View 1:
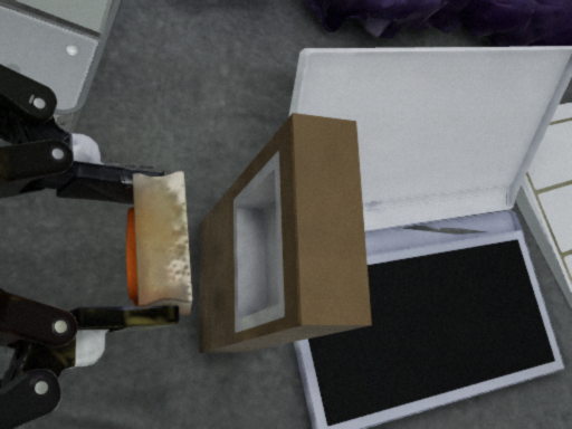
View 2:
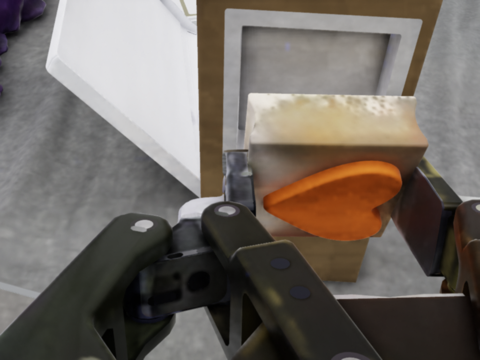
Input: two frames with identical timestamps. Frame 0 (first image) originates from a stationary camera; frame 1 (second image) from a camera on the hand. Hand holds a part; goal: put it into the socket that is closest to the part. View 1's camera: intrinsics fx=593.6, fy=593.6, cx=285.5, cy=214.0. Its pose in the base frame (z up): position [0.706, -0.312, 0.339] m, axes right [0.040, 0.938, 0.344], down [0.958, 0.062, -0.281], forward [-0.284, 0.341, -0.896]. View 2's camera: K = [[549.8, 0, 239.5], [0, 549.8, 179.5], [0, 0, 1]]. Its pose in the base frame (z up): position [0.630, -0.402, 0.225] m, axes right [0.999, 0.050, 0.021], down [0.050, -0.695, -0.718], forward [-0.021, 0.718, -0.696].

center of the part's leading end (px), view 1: (187, 248)
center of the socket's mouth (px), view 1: (255, 249)
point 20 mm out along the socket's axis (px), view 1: (207, 247)
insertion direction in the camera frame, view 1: [0.94, 0.06, 0.34]
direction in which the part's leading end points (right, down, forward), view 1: [0.98, -0.06, 0.19]
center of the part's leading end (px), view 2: (318, 148)
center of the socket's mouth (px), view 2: (311, 98)
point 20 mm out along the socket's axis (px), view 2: (313, 133)
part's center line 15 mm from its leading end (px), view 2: (323, 187)
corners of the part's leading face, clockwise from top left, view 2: (248, 91), (416, 95), (373, 193), (239, 191)
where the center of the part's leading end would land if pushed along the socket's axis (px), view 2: (314, 96)
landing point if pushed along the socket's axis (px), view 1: (255, 251)
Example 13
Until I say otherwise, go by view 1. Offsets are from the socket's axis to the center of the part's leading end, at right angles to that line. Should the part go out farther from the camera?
Yes
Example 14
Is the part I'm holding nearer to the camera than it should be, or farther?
It's nearer than it should be.
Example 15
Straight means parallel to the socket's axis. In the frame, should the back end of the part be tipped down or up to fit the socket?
up
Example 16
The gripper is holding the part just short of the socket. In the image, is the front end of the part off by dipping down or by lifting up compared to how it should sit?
up
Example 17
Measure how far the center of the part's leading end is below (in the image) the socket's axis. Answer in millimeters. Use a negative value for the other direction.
0.7
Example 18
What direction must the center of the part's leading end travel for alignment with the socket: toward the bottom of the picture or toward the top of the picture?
up
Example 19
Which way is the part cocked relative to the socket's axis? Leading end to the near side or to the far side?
near side
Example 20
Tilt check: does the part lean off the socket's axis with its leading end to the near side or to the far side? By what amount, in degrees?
9° to the near side
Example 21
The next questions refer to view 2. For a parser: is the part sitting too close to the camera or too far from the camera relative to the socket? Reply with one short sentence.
It is too close to the camera.
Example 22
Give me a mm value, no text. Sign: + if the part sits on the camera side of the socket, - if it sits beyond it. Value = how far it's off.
0.7
